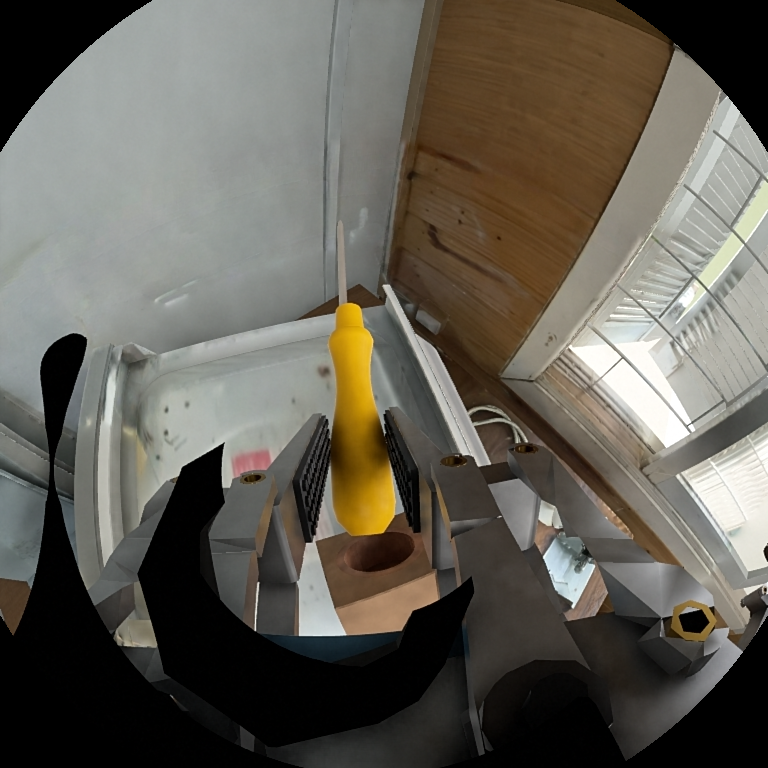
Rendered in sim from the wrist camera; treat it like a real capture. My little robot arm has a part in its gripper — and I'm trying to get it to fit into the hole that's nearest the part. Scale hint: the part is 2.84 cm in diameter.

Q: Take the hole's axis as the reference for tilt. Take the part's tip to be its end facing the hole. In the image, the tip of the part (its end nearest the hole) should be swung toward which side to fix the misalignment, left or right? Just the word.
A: right
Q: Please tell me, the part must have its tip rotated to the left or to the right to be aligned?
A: To the right.
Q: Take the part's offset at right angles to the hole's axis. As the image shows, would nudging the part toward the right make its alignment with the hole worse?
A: No
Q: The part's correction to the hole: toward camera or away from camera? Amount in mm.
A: Away from camera, 1.8 mm.
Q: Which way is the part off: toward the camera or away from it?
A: Toward the camera, 1.8 mm.
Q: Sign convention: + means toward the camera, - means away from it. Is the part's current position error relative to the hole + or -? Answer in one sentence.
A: The error is +.
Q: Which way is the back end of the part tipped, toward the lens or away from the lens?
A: Away from the lens
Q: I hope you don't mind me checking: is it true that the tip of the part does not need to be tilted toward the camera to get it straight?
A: Yes
